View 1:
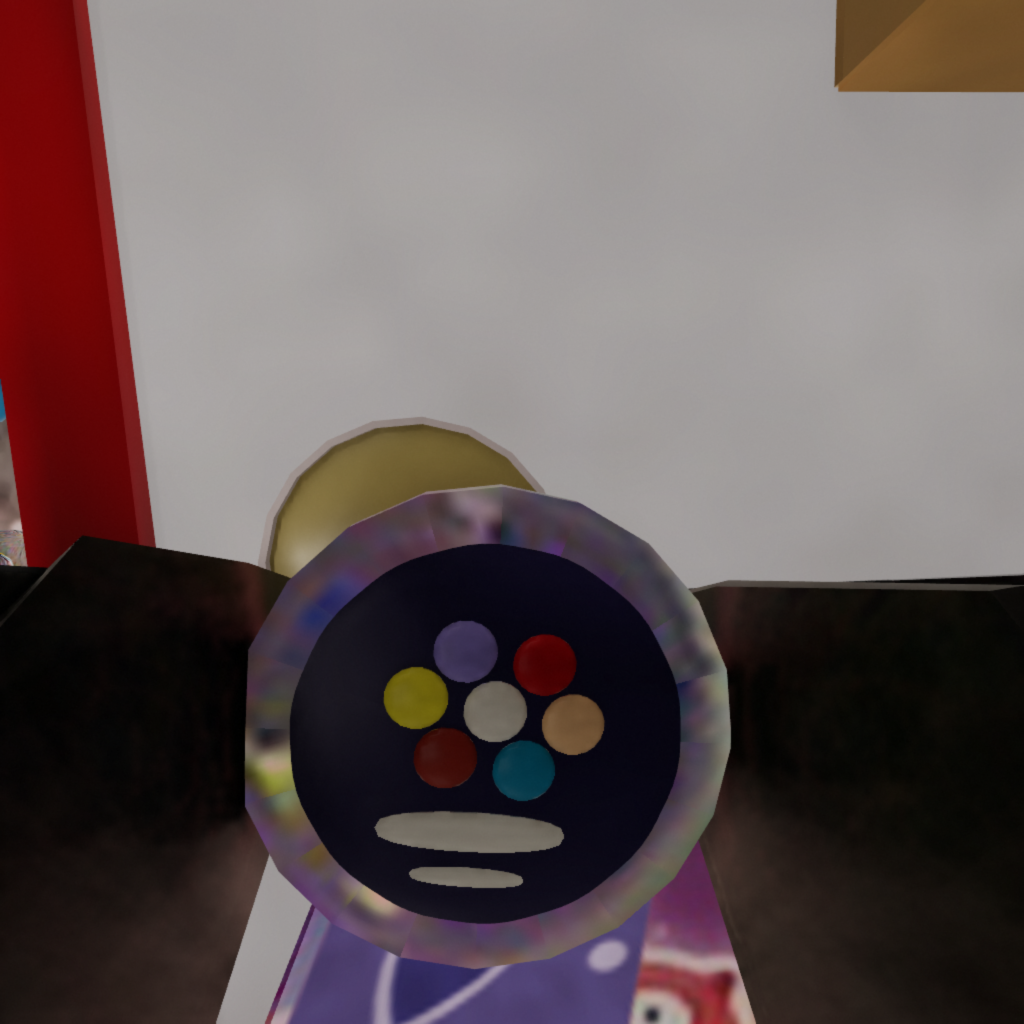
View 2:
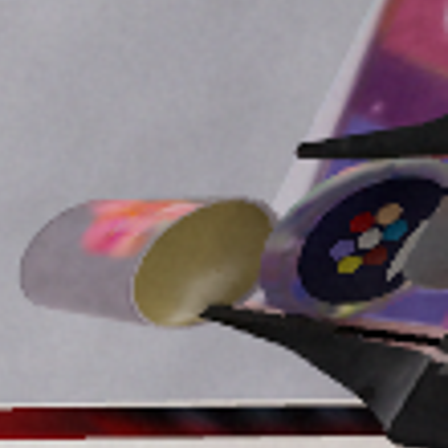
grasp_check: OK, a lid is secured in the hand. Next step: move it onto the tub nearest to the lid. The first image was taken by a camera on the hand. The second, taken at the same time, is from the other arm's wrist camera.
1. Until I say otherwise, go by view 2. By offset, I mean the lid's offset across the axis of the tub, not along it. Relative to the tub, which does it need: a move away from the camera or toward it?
toward

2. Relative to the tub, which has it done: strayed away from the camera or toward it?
away

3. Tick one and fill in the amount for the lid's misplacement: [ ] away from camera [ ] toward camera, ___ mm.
Away from camera, 9 mm

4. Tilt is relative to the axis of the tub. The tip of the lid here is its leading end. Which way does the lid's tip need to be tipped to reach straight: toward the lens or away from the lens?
Toward the lens, by 2.1°.

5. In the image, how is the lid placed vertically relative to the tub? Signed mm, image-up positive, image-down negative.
+10 mm
